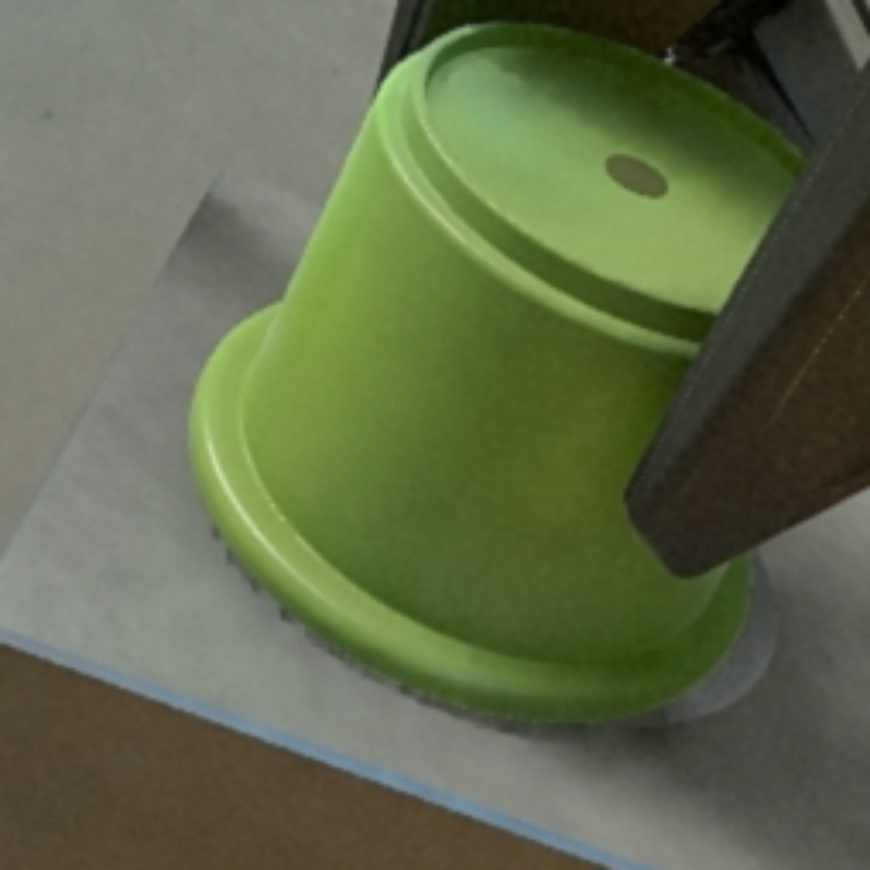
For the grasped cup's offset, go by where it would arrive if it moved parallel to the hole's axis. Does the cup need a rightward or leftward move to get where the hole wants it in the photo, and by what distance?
Rightward, 3 mm

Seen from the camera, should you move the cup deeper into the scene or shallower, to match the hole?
Deeper

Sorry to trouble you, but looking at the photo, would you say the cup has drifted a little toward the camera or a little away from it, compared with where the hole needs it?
toward

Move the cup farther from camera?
Yes

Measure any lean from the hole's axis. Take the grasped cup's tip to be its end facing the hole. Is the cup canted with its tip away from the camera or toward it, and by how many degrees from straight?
Tip away from the camera, 5°

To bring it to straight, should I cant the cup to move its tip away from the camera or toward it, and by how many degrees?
Tip toward the camera, 5°

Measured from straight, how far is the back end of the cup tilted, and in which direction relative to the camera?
5°, toward the camera
